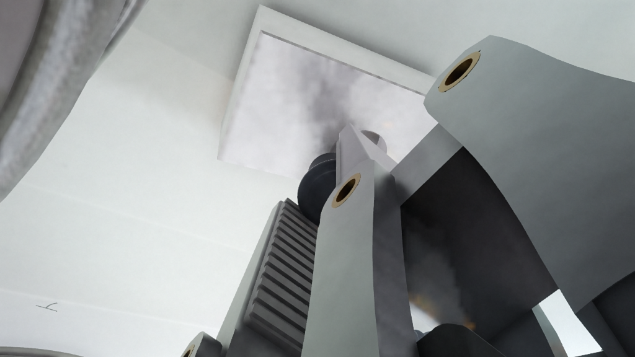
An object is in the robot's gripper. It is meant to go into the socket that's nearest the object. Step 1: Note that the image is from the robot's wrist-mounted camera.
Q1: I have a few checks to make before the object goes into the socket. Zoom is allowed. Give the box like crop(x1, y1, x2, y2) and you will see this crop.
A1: crop(240, 30, 450, 240)
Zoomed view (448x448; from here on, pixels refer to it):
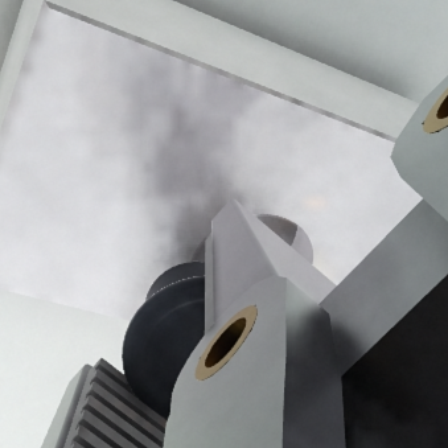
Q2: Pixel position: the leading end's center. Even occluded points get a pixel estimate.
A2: (193, 305)
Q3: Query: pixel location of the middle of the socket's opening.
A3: (251, 267)
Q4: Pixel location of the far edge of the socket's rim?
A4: (263, 311)
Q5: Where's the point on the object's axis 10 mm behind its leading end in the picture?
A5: (200, 334)
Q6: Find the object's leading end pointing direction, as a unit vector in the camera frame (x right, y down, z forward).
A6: [-0.08, -0.46, 0.88]
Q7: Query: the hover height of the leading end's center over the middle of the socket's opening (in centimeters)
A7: 0.54 cm
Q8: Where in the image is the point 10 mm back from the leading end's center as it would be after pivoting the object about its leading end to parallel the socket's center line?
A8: (203, 347)
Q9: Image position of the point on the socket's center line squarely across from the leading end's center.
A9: (258, 287)
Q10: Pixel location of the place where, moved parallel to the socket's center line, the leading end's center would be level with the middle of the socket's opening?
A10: (188, 285)
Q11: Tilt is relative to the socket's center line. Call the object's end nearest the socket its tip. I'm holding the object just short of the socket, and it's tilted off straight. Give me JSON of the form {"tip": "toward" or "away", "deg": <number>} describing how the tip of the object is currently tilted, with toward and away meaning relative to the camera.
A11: {"tip": "away", "deg": 14}
